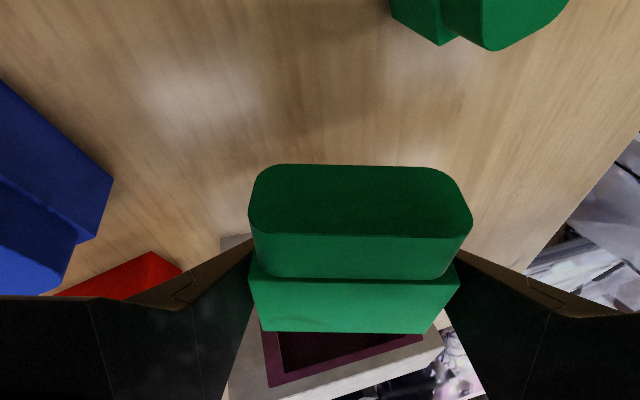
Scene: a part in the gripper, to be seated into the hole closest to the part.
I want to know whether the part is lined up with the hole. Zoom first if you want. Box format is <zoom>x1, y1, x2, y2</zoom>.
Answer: <zoom>170, 80, 490, 400</zoom>
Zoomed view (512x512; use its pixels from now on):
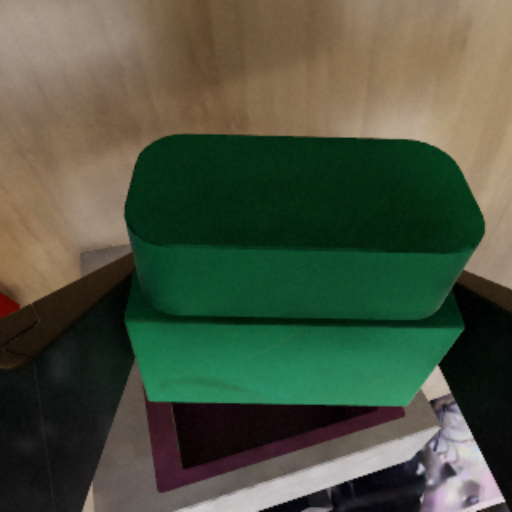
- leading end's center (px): x=275, y=343
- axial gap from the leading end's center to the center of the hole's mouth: 44.9 mm
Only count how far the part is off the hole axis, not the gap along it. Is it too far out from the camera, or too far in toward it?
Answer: Too far in toward the camera, 7.1 mm.
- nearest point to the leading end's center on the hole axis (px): x=279, y=319
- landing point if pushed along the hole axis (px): x=264, y=406
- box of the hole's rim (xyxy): [163, 318, 379, 470]
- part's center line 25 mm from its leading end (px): x=284, y=290
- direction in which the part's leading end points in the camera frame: [-0.02, 0.71, 0.71]
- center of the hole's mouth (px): x=268, y=385
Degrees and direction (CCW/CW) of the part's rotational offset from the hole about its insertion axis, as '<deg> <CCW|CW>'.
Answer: 16 CW
